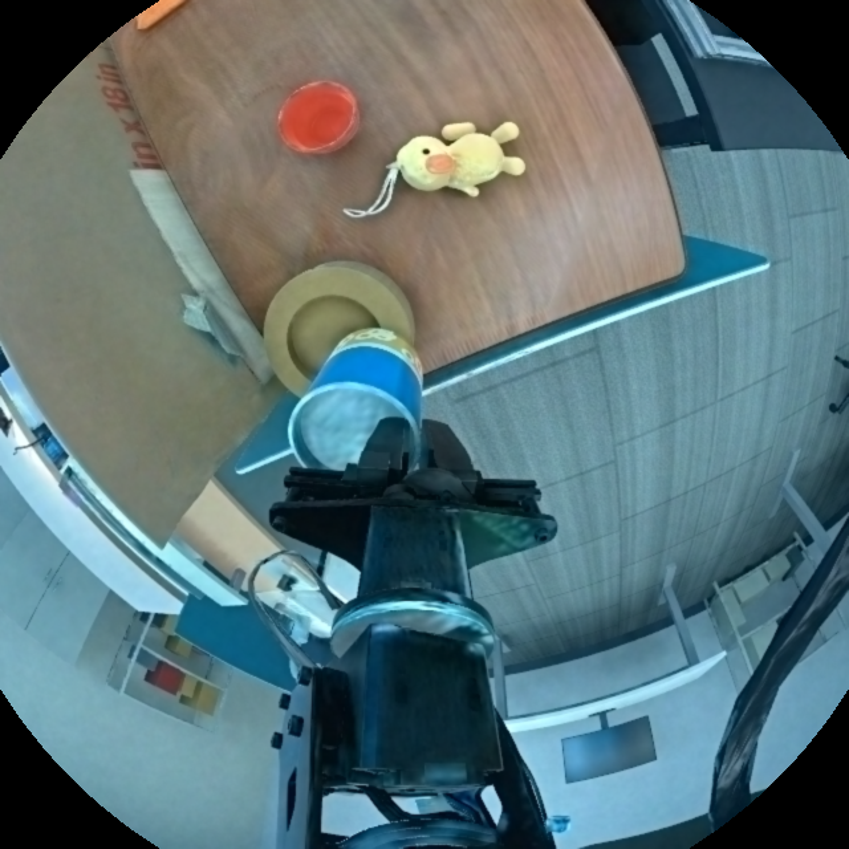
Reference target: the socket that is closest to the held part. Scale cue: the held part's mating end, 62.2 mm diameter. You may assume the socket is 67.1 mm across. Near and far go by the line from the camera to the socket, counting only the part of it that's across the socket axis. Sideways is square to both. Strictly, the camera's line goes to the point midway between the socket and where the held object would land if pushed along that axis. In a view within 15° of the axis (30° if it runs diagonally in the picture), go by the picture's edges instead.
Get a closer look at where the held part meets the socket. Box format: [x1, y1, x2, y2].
[260, 230, 580, 550]
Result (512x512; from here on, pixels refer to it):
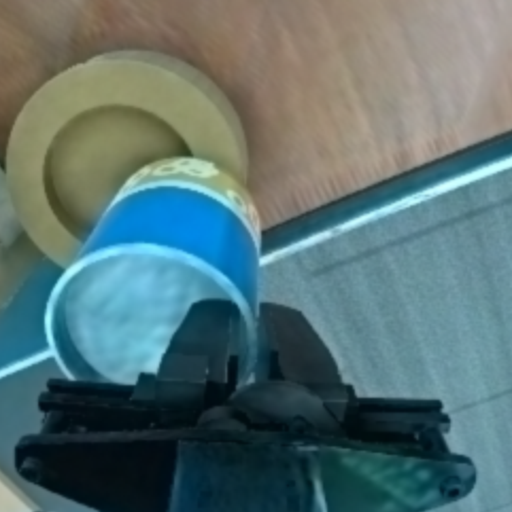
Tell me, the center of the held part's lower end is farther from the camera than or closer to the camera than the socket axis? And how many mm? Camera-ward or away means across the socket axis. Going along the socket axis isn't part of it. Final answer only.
Farther, 3.2 mm
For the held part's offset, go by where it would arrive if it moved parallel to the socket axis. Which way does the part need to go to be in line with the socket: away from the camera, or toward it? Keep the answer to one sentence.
It needs to go toward the camera.
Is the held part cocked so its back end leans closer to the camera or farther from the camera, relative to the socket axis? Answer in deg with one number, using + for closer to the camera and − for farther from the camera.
0
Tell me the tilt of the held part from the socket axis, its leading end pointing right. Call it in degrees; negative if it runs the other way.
0
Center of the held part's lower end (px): (185, 228)
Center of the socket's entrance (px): (118, 183)
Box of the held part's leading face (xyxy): [112, 157, 260, 291]
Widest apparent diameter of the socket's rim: 160 px
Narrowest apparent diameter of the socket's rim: 146 px
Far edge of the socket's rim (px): (89, 246)
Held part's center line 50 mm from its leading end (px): (164, 292)
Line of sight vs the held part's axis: 27 degrees
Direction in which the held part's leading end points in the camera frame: [0.02, -0.56, 0.83]
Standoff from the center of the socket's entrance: 2.7 mm
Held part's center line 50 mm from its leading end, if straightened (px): (163, 293)
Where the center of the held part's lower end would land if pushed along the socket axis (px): (186, 225)
